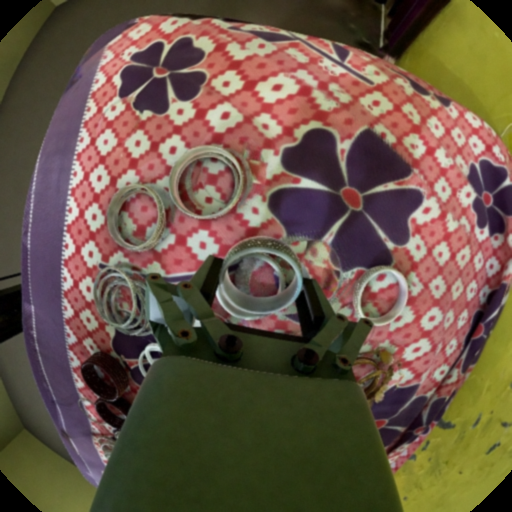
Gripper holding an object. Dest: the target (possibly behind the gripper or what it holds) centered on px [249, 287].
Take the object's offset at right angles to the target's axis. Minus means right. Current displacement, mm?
-10.5 mm
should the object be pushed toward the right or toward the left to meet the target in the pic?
toward the left
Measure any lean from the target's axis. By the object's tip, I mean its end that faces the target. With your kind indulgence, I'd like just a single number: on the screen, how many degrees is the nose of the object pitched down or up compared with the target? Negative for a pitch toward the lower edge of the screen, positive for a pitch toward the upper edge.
+23°
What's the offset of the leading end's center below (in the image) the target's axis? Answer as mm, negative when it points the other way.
-18.6
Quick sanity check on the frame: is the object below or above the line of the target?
Above
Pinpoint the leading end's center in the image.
(261,270)
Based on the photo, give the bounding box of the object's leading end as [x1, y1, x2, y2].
[223, 235, 300, 300]
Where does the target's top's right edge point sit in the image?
(285,287)
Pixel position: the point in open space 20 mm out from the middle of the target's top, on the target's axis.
(248,294)
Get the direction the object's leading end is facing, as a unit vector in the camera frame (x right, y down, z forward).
[0.05, -0.51, 0.86]
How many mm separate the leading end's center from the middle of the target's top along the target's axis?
Unclear from this far: probably 0 to 20 mm. A closer look would help.
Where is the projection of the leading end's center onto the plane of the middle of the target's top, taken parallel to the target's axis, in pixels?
(261,267)
